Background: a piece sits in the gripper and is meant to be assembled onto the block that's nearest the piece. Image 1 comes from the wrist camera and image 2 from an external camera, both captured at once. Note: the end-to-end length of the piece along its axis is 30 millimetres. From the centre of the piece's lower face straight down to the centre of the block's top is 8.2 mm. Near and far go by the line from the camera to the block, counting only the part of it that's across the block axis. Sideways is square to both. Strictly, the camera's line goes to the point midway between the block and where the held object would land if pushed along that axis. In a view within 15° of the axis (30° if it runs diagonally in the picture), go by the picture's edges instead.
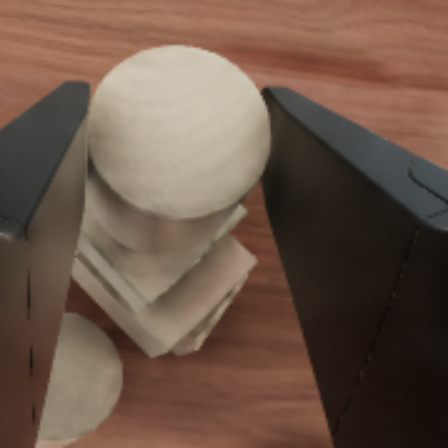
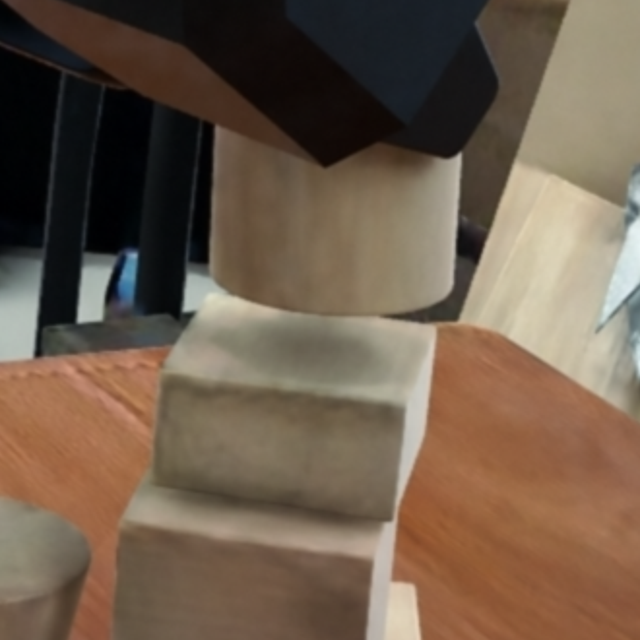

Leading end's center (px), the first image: (161, 183)
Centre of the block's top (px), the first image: (151, 206)
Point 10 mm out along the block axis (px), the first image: (157, 192)
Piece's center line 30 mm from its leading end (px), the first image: (181, 126)
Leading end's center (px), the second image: (330, 280)
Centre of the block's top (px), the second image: (302, 344)
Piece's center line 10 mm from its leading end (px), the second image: (335, 199)
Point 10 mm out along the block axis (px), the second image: (310, 265)
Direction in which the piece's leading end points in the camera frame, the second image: [-0.05, 0.97, 0.25]
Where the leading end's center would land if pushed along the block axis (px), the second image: (323, 344)
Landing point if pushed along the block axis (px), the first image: (155, 195)
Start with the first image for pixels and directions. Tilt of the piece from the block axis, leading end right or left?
Right
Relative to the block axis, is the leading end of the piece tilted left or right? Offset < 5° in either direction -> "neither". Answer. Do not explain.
neither
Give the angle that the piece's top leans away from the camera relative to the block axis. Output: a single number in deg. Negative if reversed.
-2
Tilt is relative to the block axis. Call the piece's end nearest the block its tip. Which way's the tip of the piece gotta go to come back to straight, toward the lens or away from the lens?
Toward
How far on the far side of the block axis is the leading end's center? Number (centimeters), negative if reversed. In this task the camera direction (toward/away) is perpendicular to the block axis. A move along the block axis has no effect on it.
0.3
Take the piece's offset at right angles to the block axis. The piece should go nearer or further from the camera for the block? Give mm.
Nearer, 3 mm.
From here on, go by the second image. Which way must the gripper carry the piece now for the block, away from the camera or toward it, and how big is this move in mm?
Toward the camera, 1 mm.
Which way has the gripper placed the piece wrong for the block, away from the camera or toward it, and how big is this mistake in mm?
Away from the camera, 1 mm.
